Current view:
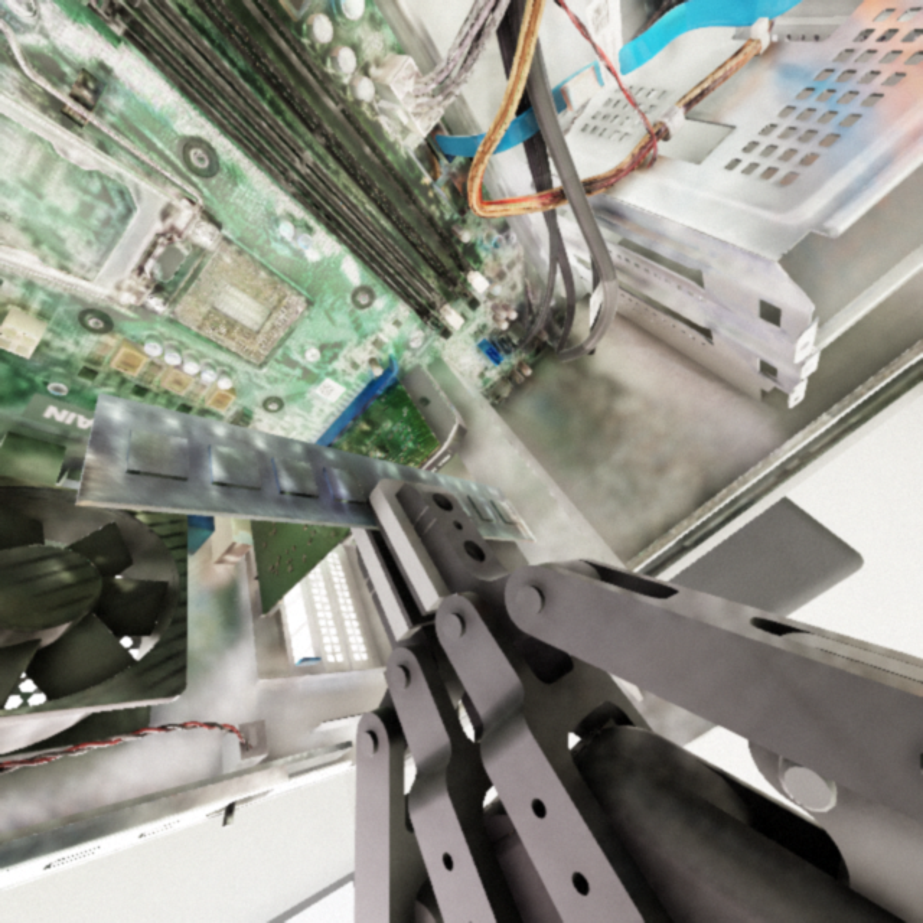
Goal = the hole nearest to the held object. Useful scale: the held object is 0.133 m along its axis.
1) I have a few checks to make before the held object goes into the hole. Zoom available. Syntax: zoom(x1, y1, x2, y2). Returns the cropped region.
zoom(280, 290, 620, 630)
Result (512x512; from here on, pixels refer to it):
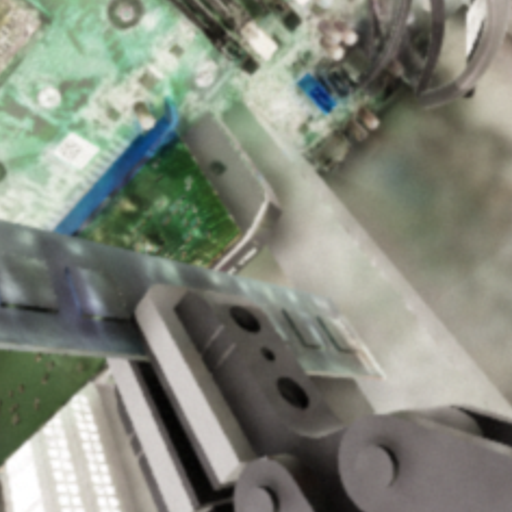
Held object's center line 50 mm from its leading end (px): (223, 314)
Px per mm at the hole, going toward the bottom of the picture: 3.4
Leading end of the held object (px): (355, 336)
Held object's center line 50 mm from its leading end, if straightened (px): (249, 283)
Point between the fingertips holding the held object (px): (182, 345)

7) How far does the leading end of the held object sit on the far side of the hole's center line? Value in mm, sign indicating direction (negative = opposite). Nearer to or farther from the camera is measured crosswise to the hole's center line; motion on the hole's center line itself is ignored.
-4.7

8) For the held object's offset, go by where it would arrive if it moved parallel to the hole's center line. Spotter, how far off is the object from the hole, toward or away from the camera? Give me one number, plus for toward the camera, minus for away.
+4.7 mm
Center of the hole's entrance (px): (349, 336)
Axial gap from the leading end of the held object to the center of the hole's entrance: 5.0 mm
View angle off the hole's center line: 31°

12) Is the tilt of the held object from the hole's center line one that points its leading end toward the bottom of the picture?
No

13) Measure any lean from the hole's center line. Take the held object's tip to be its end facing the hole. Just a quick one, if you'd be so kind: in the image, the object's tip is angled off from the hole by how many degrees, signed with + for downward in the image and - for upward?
-10°

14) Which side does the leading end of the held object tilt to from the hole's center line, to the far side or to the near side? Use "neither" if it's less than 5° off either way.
neither

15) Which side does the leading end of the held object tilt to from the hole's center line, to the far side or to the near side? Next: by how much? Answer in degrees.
Near side, 4°
